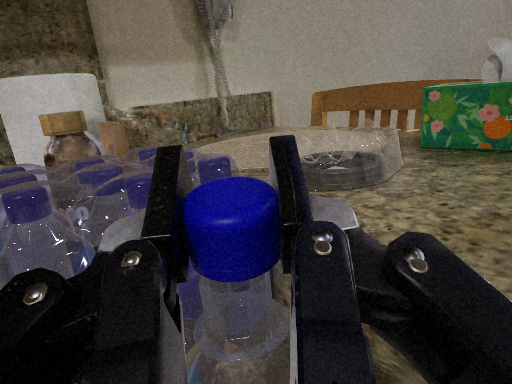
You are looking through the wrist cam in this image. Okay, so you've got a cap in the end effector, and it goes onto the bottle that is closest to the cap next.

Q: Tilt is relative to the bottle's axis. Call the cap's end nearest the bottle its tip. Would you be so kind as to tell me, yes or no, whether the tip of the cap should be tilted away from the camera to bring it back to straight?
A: No
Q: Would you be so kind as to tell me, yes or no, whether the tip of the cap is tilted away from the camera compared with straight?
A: Yes
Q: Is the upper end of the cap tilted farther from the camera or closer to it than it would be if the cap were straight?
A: closer
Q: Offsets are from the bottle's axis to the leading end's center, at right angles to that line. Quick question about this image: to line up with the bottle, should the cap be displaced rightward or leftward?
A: It should be displaced leftward.
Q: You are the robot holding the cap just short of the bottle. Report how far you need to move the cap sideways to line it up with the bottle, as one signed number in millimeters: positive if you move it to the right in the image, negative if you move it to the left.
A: -2 mm
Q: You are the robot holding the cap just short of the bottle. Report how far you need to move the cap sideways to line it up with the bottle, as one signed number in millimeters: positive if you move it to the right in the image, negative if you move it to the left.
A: -2 mm
